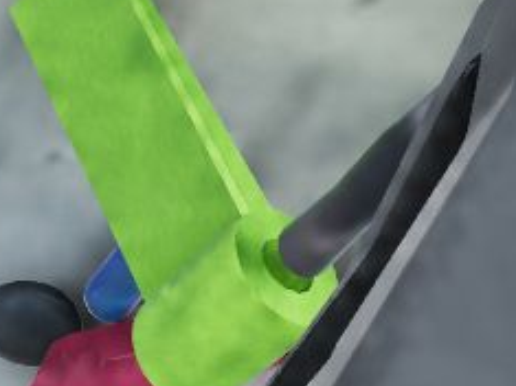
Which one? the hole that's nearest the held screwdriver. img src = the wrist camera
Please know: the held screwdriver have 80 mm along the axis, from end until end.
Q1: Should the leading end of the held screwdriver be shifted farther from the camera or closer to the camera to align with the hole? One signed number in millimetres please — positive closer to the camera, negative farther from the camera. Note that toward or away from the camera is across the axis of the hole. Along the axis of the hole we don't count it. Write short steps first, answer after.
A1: Leading end at (302, 250), hole at (287, 265)
Gap along the axis ≈ 9.2 mm
Pushed straight in, it lands at (259, 286)
Its miss has a component of 35.0 px closer to the camera
Scale that way ≈ 4.71 px/mm
Offset = 35.0 / 4.71 = 7.4 mm
So: -7.4
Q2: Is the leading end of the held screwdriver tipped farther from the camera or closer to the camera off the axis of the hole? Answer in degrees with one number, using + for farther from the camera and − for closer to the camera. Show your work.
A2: If it were straight, the held screwdriver would be seen about 53° from end-on
It's seen about 38° from end-on
Its back end leans 53 - 38 = 15° closer to the camera, so its leading end points farther from the camera
So: 15
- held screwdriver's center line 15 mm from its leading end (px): (361, 201)
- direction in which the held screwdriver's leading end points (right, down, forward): [-0.49, 0.56, 0.67]
